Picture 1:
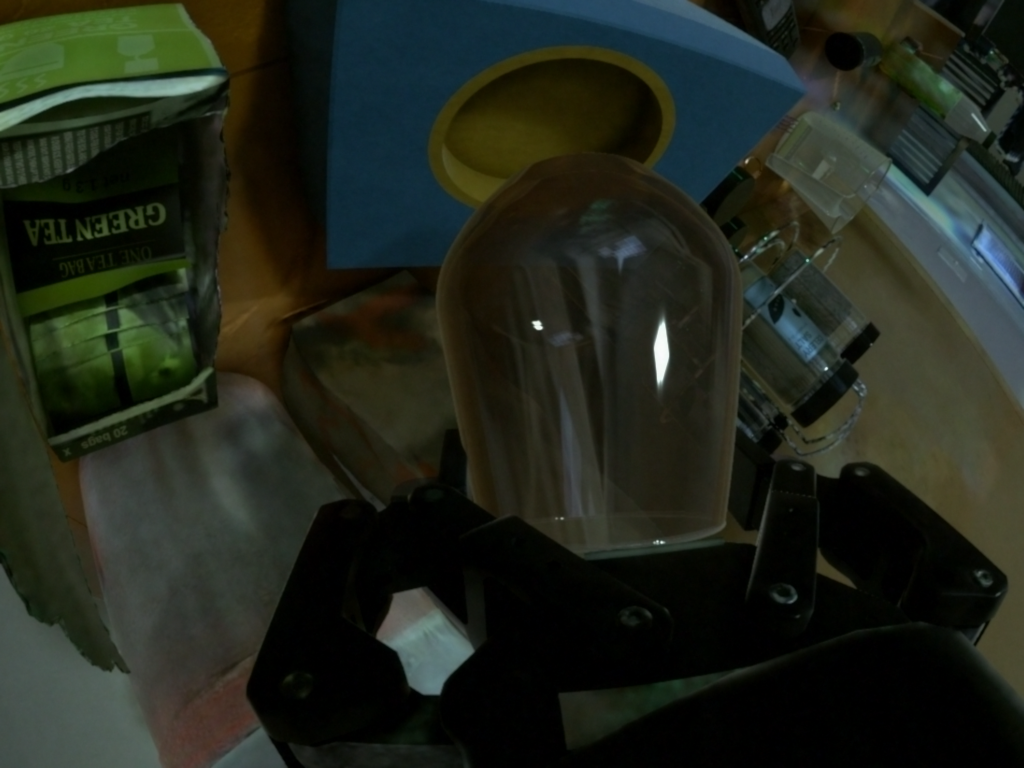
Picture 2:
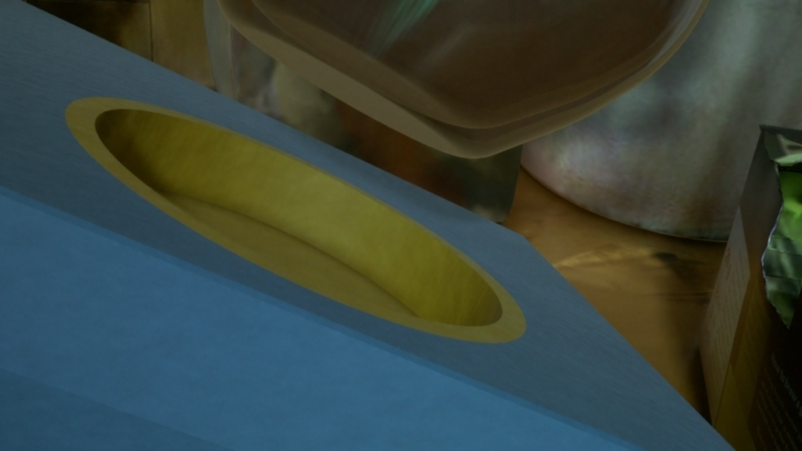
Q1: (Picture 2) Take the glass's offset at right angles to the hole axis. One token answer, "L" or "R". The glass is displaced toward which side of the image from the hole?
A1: L

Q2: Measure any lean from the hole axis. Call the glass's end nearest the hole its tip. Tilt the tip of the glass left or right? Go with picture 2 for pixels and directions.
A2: Right

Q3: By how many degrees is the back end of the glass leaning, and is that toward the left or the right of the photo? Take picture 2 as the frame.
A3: 3°, toward the right.

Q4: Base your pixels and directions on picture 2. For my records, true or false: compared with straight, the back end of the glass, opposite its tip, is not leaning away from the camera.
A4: False

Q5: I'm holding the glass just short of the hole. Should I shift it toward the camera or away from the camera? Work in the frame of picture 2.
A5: I should shift it away from the camera.
